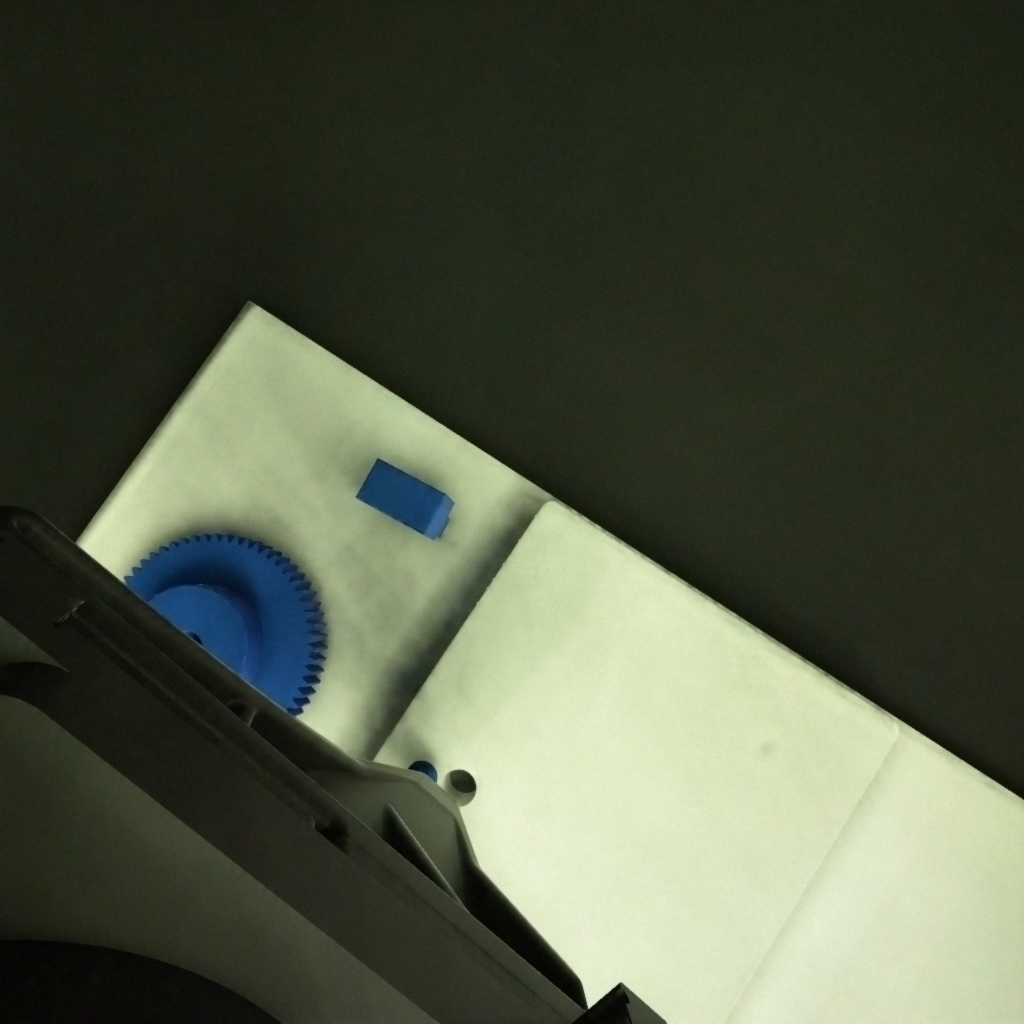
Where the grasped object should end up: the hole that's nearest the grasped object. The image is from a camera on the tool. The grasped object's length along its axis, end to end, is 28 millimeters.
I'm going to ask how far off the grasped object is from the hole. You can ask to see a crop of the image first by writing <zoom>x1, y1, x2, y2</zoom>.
<zoom>340, 700, 520, 880</zoom>
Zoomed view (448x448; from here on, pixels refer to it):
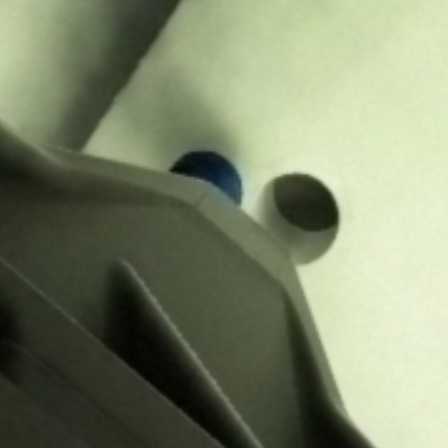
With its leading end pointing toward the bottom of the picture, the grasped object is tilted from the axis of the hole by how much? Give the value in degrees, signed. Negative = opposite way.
-7
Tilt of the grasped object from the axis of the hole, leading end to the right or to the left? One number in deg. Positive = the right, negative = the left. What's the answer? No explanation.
3
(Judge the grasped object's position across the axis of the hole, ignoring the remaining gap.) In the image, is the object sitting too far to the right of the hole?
No
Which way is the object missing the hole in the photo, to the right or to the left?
It's missing it to the left.
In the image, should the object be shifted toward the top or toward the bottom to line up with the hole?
Toward the bottom
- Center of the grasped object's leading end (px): [204, 189]
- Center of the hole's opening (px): [294, 218]
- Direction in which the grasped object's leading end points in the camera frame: [0.13, 0.02, 0.99]
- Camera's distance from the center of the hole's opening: 20.1 cm
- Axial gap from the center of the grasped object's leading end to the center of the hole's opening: 3 mm
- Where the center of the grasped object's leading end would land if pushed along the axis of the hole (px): [209, 183]
